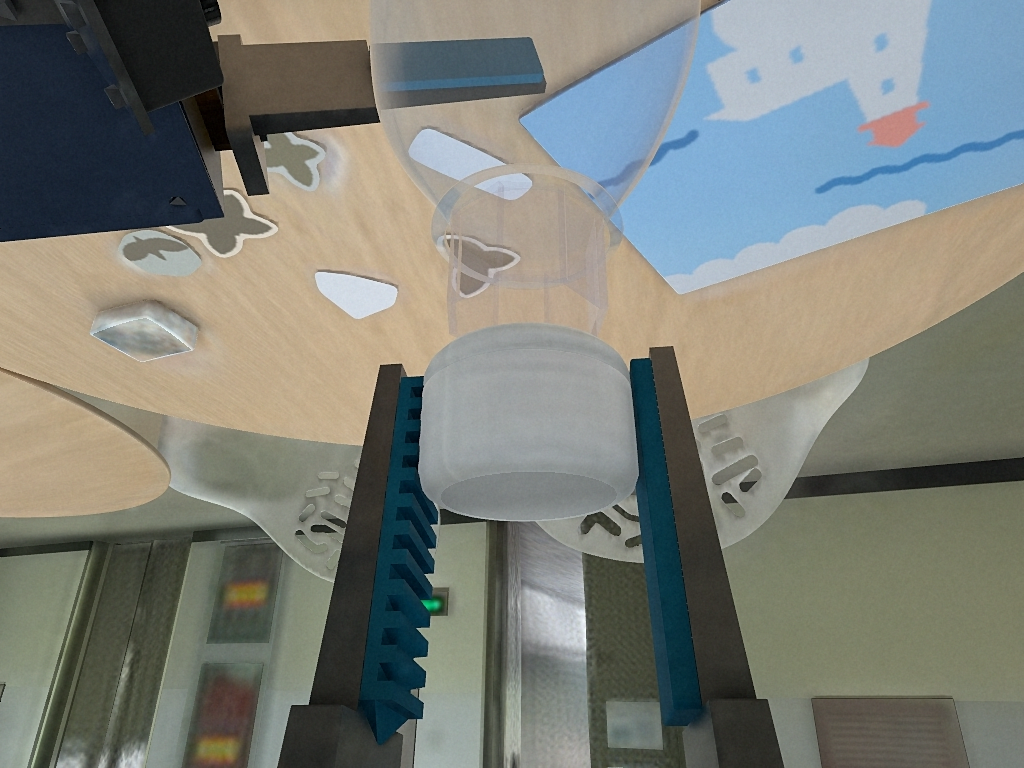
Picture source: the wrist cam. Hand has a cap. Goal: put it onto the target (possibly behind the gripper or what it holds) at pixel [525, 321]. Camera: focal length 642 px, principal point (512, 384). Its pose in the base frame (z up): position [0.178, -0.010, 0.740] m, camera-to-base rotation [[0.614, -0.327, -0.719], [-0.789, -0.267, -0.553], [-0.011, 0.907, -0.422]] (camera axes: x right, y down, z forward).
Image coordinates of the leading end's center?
(526, 368)
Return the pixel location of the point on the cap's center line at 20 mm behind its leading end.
(528, 487)
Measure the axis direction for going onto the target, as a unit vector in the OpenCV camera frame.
[0.01, -0.91, 0.42]
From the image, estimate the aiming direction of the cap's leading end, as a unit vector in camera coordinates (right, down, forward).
[-0.01, -0.90, 0.43]
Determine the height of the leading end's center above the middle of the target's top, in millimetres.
7.8 mm
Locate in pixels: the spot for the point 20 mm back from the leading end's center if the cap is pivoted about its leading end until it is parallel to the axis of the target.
(525, 487)
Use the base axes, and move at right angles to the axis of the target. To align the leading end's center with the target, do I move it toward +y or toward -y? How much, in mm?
+y, 1.3 mm
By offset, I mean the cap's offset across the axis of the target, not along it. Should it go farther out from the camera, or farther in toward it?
Farther in toward the camera, 2.0 mm.
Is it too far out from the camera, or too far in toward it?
Too far out from the camera, 2.0 mm.
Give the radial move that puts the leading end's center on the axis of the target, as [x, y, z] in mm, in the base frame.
[1.5, 1.3, 0.0]
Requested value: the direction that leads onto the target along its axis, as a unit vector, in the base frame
[0.00, 0.00, -1.00]
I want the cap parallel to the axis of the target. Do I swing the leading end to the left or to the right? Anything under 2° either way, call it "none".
none
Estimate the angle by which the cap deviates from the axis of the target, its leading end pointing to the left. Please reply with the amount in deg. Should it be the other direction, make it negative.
+1
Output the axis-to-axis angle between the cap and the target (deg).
1°
